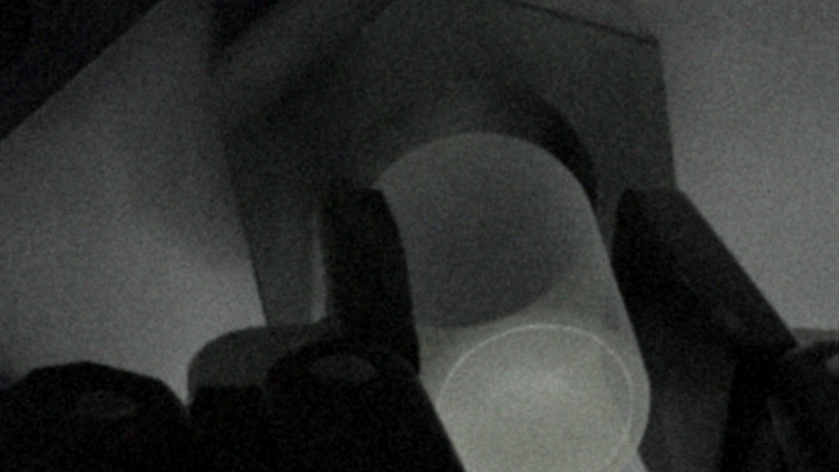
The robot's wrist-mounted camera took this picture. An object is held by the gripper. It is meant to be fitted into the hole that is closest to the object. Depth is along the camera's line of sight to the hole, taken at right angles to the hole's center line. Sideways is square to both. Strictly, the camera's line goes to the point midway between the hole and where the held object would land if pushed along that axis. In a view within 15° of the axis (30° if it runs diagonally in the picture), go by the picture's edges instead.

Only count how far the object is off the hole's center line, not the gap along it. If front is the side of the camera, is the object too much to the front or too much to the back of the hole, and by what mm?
Too much to the back, 2 mm.

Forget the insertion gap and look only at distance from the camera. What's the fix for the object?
Move it toward the camera.

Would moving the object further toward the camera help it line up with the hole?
Yes

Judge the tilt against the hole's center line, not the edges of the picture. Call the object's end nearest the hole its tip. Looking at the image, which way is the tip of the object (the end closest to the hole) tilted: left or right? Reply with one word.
right
